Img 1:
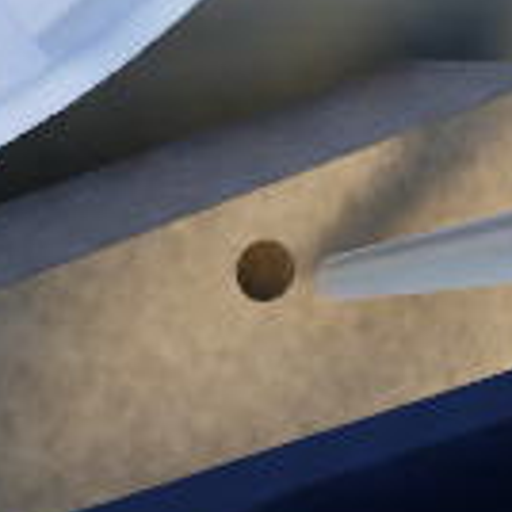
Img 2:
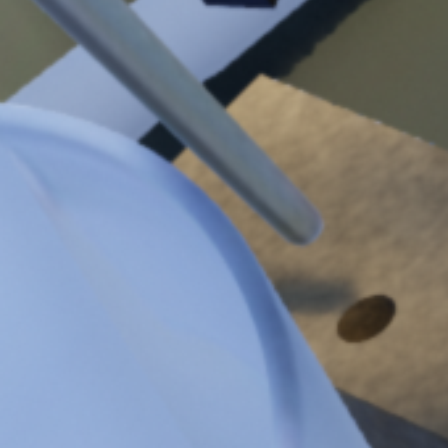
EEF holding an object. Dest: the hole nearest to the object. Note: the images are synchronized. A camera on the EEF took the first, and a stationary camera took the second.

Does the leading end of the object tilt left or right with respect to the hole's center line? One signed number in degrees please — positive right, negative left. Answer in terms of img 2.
10
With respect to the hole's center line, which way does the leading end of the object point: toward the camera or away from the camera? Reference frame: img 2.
away
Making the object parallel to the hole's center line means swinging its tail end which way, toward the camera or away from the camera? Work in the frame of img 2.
away
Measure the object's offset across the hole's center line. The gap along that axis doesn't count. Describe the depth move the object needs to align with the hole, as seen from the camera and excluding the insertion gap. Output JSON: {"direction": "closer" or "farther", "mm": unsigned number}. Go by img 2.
{"direction": "closer", "mm": 2}
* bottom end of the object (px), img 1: (330, 279)
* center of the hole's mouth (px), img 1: (265, 270)
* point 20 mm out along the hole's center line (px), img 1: (360, 292)
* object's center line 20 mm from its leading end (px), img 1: (428, 262)
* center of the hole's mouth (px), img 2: (366, 318)
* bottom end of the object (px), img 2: (312, 235)
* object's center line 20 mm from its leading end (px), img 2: (182, 103)
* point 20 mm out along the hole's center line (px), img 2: (266, 163)
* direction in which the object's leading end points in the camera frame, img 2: [0.59, 0.59, 0.54]
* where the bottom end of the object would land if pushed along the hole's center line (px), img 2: (358, 306)
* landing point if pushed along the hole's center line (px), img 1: (287, 269)
